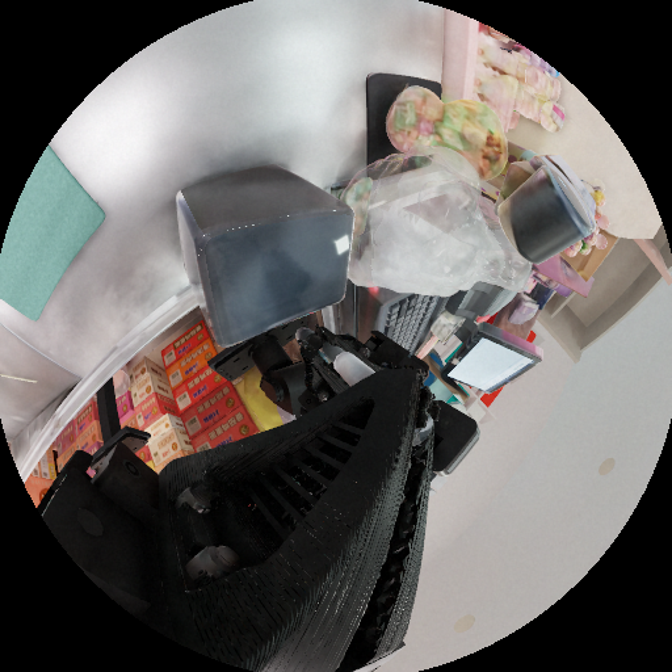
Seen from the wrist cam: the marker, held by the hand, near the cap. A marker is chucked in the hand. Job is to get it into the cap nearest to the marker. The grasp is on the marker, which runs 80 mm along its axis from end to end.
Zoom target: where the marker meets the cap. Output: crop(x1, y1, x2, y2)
crop(250, 270, 390, 410)
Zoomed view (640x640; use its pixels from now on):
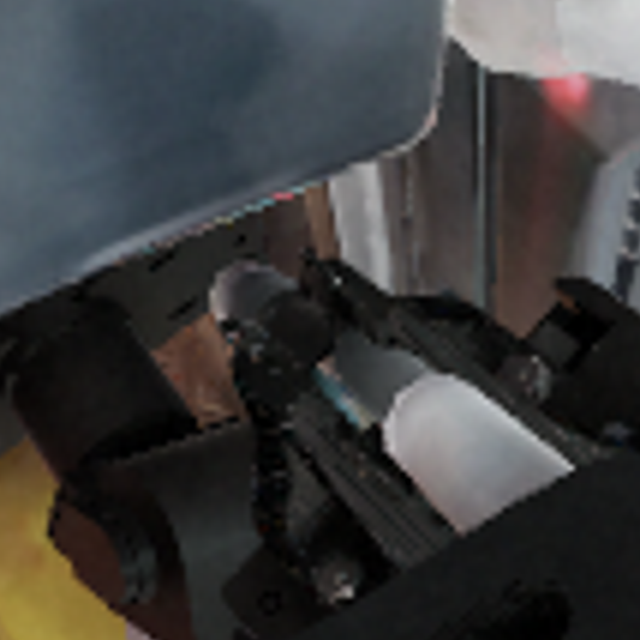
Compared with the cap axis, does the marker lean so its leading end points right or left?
Right
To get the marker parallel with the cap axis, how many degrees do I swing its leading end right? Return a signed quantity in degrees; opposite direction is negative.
-3
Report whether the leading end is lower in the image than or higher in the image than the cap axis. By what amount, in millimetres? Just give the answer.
Lower, 1.6 mm
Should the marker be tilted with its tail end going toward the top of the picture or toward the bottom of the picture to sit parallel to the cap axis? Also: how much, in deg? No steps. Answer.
Up, 3°
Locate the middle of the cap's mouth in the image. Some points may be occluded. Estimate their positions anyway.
(296, 334)
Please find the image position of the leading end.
(363, 356)
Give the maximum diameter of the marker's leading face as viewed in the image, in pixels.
67 px
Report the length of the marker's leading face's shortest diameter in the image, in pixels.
61 px
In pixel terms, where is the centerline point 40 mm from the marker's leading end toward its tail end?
(497, 485)
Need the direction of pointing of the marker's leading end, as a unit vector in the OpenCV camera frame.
[-0.31, -0.23, 0.92]
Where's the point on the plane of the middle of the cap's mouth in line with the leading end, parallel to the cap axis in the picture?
(342, 343)
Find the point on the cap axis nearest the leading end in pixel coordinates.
(315, 347)
